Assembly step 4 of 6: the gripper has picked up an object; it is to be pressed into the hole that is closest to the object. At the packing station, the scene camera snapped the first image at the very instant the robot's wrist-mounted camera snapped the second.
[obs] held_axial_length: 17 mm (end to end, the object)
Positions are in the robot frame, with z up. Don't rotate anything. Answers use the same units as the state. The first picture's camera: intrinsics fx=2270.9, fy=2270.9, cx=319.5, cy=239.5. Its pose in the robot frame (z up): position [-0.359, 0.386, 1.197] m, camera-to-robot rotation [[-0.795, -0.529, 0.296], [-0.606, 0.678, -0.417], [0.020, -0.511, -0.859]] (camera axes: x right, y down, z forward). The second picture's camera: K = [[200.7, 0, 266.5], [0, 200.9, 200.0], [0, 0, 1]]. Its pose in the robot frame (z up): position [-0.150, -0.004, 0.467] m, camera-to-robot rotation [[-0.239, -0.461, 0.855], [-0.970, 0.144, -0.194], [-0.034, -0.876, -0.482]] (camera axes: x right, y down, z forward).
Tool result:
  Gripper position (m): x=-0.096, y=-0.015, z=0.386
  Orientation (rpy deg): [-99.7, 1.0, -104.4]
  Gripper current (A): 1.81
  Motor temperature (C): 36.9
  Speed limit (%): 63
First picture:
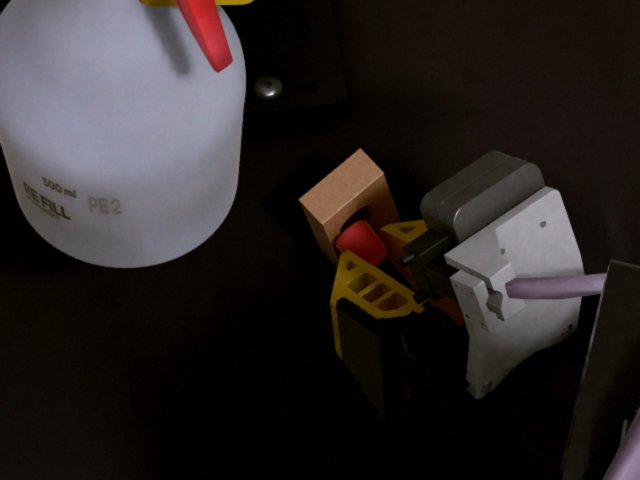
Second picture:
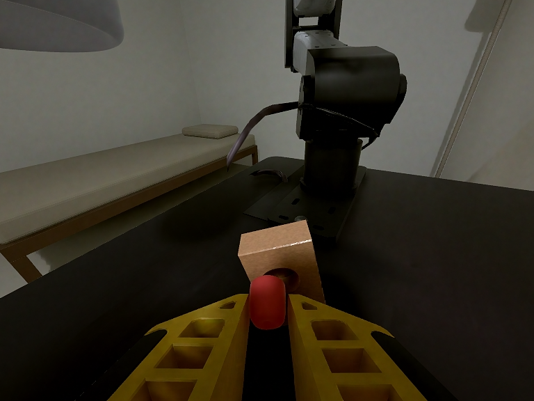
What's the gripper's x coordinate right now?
-0.096
